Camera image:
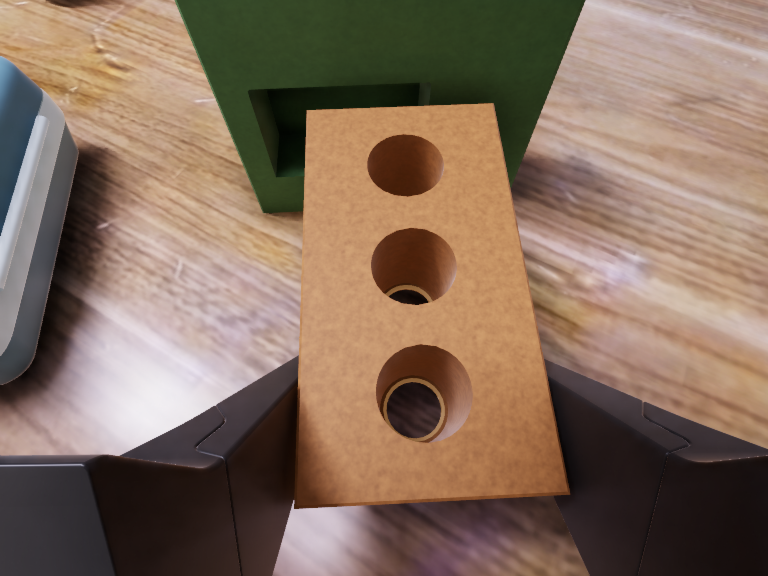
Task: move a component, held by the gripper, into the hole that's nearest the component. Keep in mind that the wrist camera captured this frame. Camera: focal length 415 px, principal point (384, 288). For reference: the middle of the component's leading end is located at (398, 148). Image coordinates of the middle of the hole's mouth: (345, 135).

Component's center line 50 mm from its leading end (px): (410, 296)
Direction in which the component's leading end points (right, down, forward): [-0.05, -0.92, 0.38]
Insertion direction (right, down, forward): [-0.06, -0.88, 0.46]
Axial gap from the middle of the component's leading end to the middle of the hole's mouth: 10.6 mm
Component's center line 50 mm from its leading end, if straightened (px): (413, 289)
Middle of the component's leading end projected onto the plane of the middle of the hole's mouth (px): (396, 124)
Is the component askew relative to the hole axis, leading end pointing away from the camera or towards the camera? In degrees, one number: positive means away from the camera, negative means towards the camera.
-5
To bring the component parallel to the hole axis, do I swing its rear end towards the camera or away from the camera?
Towards
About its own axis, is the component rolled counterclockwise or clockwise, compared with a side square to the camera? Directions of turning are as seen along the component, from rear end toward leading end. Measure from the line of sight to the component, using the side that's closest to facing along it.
Clockwise
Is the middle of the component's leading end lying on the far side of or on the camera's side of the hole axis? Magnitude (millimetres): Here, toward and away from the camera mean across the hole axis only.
Camera's side, 3.1 mm
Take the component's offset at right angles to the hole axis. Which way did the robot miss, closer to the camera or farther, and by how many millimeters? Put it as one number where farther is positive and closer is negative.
-3.1 mm
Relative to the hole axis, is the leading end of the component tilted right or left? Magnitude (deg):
Right, 1 deg
